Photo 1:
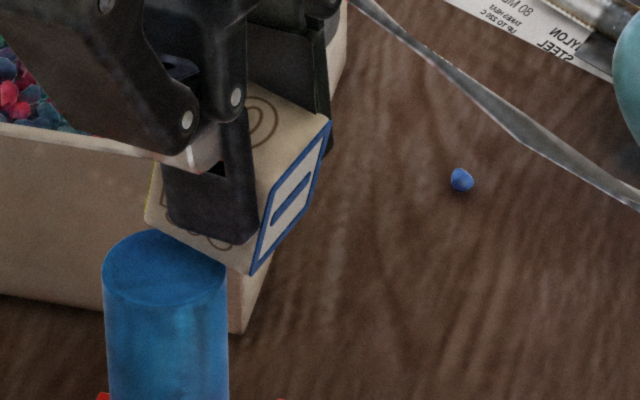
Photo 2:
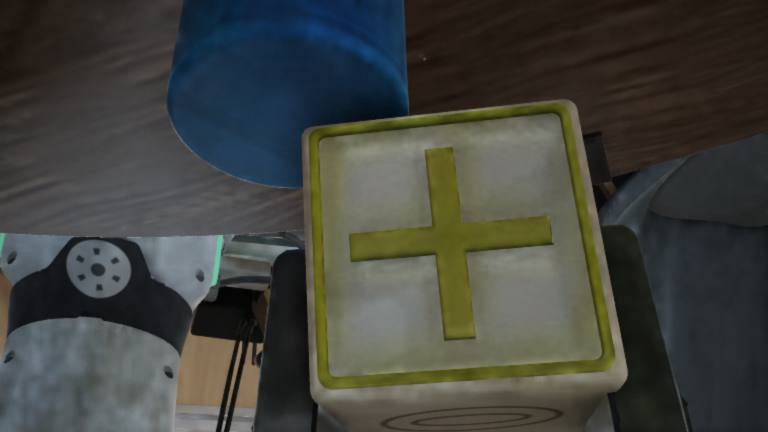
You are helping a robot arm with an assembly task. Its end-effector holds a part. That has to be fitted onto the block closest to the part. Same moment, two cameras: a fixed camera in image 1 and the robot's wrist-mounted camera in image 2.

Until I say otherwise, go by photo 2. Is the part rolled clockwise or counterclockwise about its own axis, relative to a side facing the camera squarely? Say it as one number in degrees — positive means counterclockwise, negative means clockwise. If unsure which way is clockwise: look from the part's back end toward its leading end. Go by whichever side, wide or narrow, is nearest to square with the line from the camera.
2
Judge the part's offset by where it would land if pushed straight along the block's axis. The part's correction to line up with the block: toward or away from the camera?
Toward
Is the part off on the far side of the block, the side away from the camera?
Yes
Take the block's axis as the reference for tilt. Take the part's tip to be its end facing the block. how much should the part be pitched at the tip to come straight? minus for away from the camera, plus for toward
-9°
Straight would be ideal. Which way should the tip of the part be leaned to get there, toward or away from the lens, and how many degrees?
Away from the lens, 9°
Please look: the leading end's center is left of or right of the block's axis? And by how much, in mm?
19 mm right
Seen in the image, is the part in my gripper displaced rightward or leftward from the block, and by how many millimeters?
Rightward, 19 mm
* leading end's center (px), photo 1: (225, 214)
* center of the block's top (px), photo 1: (163, 266)
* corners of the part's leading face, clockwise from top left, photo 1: (203, 151), (312, 208), (249, 280), (137, 220)
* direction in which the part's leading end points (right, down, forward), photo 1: [-0.14, 0.69, 0.71]
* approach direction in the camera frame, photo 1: [-0.01, 0.76, 0.65]
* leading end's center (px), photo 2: (443, 172)
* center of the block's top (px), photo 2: (289, 122)
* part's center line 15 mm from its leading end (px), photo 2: (451, 288)
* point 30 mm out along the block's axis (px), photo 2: (274, 349)
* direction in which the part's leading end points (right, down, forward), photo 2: [-0.03, -0.91, 0.41]
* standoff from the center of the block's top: 5 mm
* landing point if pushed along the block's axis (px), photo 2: (440, 138)
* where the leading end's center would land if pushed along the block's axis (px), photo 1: (226, 231)
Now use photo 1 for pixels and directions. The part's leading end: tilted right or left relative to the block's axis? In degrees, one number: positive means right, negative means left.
-7
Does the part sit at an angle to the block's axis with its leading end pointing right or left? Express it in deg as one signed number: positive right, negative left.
-7
